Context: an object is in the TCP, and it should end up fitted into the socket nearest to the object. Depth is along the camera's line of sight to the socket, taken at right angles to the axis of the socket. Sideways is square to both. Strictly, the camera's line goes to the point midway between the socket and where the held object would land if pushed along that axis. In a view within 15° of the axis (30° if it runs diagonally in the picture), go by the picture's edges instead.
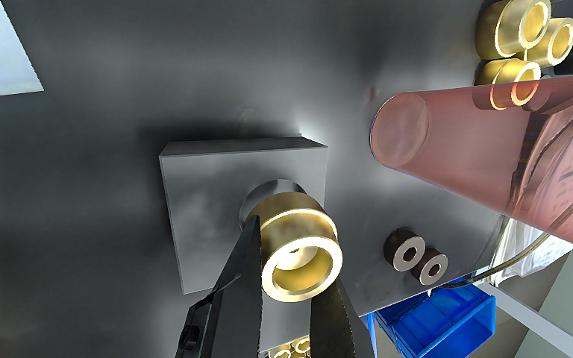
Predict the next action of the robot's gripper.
Swing the object's tail end 6.4° right and 2.2° towards the camera, pivoting on its leading end. Shift the object 3.0 mm away from the camera. Then guide it straight in.
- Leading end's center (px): [285, 228]
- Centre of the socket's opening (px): [276, 214]
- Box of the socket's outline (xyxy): [239, 179, 310, 246]
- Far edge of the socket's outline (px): [292, 238]
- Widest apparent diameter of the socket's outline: 75 px
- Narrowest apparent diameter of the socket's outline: 62 px
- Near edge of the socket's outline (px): [257, 186]
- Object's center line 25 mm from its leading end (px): [301, 267]
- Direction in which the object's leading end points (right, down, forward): [-0.26, -0.41, 0.88]
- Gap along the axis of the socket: 19.2 mm
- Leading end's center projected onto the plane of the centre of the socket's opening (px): [273, 210]
